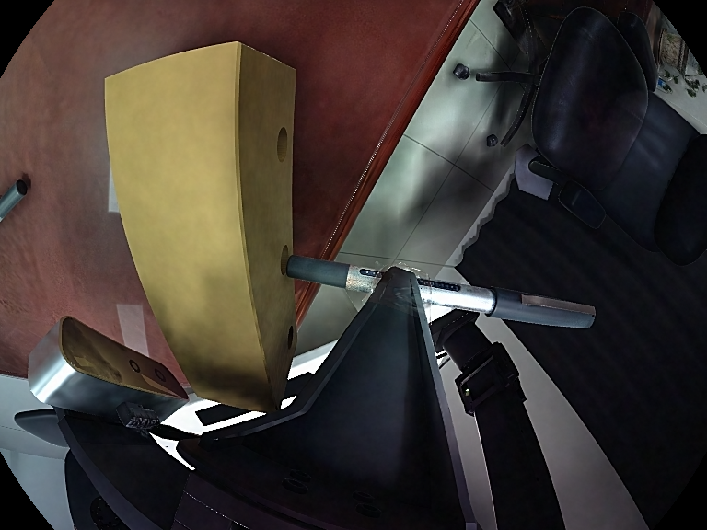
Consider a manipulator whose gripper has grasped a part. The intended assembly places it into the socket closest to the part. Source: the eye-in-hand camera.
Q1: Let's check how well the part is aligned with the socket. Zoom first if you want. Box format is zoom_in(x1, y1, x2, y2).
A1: zoom_in(270, 230, 380, 340)
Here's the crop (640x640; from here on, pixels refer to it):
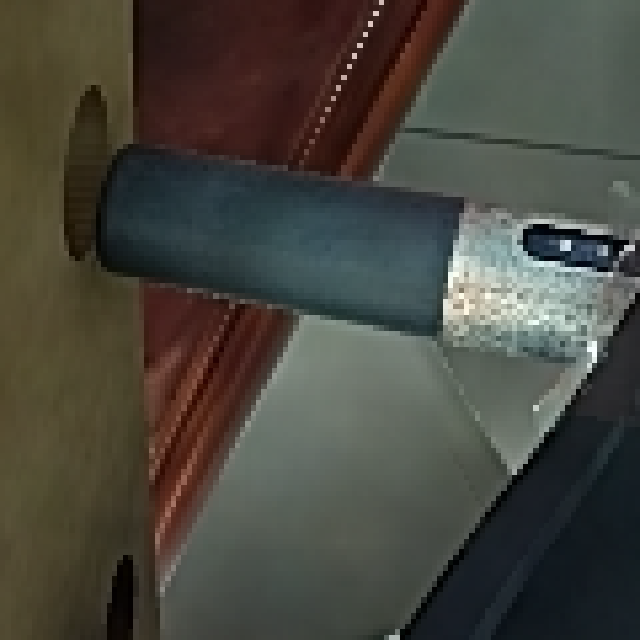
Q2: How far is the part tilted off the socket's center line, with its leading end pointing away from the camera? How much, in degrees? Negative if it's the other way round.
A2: 3
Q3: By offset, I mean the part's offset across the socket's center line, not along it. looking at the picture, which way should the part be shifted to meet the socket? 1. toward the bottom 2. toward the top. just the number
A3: 2
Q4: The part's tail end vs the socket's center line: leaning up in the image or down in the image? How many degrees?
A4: 5° down
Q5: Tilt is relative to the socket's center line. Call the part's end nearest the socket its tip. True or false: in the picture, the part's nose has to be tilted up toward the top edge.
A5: False
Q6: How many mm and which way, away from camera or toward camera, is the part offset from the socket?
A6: 3.5 mm away from the camera.
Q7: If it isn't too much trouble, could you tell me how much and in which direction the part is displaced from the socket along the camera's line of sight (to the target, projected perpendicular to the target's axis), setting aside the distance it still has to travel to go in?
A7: 3.5 mm away from the camera
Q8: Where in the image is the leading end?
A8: (112, 206)
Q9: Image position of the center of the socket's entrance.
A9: (86, 173)
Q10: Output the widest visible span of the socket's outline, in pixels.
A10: 178
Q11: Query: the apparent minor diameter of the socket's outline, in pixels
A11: 42
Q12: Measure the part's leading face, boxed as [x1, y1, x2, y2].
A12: [90, 139, 134, 272]
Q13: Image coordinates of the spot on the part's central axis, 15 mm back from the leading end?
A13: (339, 249)
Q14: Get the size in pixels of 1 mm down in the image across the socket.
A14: 16.1
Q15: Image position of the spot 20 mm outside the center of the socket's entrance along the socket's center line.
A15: (405, 204)
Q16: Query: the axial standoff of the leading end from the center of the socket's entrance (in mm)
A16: 1.1
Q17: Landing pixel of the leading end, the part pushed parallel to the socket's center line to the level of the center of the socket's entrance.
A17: (96, 204)
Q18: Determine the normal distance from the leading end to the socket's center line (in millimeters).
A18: 4.0
